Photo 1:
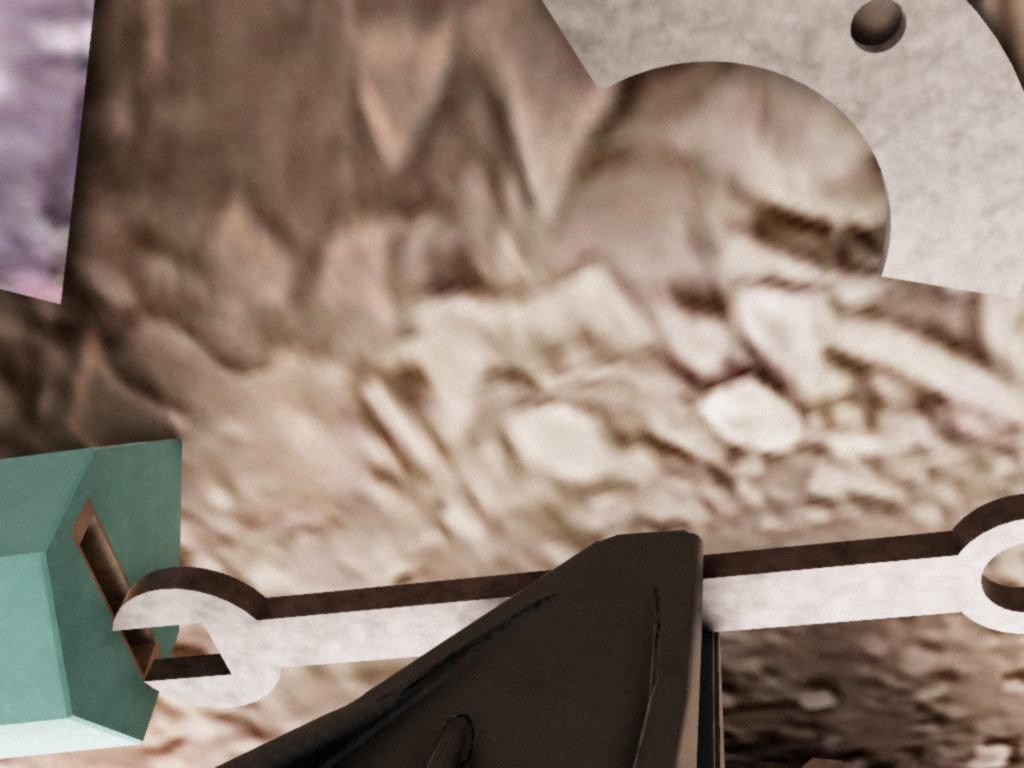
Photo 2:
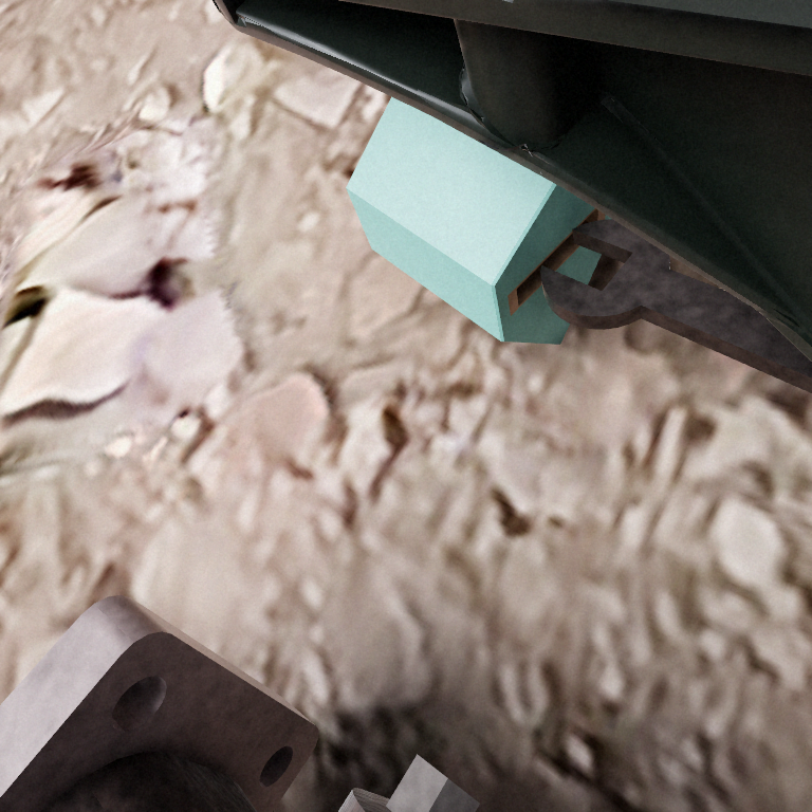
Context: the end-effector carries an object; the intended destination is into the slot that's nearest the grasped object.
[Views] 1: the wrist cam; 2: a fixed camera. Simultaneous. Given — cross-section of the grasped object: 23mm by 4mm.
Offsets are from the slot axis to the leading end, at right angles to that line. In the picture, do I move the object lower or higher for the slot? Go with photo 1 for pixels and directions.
Move it higher in the picture.
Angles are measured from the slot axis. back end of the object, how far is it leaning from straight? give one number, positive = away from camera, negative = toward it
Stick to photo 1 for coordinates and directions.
-8.1°
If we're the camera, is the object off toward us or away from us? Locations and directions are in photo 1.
toward us
